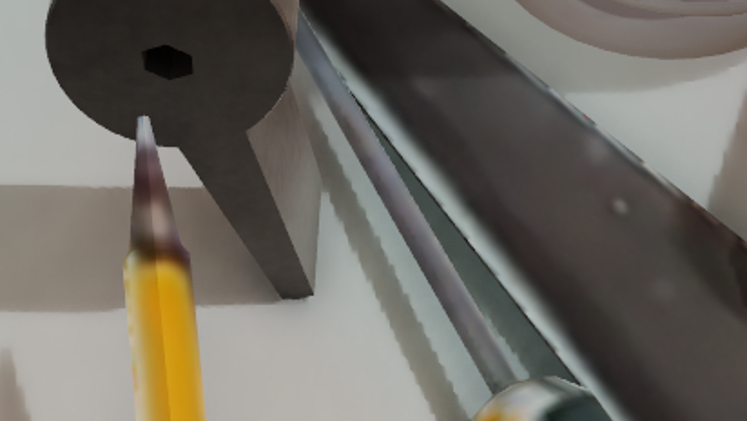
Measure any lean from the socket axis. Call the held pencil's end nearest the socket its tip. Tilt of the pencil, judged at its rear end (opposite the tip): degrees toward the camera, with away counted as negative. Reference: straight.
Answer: -6°
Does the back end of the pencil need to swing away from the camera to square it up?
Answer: No
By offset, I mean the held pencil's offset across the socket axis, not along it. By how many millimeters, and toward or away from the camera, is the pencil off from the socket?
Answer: 0.7 mm away from the camera.
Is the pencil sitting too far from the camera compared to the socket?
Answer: Yes
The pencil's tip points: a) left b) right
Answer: a
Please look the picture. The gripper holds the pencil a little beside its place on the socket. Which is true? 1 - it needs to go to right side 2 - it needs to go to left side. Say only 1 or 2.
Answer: 1
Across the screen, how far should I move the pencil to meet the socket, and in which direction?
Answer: 2.5 mm to the right
